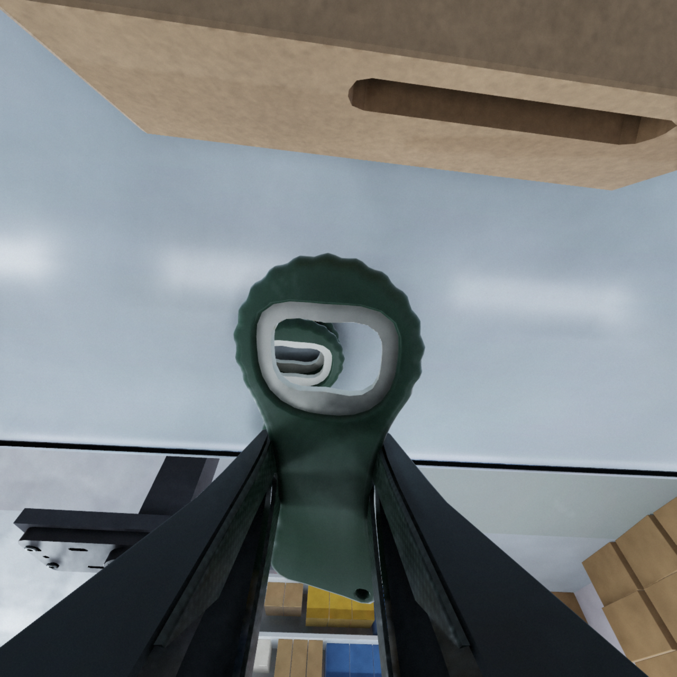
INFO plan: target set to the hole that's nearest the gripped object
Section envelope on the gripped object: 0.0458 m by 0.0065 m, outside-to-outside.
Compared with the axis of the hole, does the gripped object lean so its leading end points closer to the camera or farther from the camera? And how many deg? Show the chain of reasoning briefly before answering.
Leading end at (326, 252)
50 mm back along its center line: (328, 444)
If it were straight, that would be at (308, 465)
The difference has a component of 21.1 px farther from the camera
At about 2.15 px/mm, that's 21.1 / 2.15 = 9.8 mm
Its tail end leans asin(9.8 / 50) = 11° that way, so its leading end points closer to the camera
Answer: closer, 11 degrees
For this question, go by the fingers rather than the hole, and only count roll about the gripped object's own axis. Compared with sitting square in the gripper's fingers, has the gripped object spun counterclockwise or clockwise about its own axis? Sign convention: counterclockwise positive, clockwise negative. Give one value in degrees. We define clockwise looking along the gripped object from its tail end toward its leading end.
10
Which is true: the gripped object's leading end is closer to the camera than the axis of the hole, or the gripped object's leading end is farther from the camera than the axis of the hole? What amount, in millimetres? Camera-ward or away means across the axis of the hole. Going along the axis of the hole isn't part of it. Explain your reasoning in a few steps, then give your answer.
Leading end at (326, 252), hole at (509, 115)
Gap along the axis ≈ 20.0 mm
Pushed straight in, it lands at (334, 152)
Its miss has a component of 41.1 px farther from the camera
Scale that way ≈ 2.64 px/mm
Offset = 41.1 / 2.64 = 15.6 mm
Answer: farther, 15.6 mm
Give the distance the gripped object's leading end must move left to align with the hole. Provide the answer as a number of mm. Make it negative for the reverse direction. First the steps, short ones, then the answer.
Leading end at (326, 252), hole at (509, 115)
Gap along the axis ≈ 20.0 mm
Pushed straight in, it lands at (334, 152)
Its miss has a component of 165.7 px left
Scale that way ≈ 5.8 px/mm
Offset = 165.7 / 5.8 = 28.6 mm
Answer: -28.6
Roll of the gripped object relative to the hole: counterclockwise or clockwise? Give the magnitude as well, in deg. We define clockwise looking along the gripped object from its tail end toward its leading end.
counterclockwise, 11 degrees
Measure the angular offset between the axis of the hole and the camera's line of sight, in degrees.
65 degrees
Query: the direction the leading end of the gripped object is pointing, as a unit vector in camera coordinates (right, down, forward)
[0.00, -0.94, -0.35]
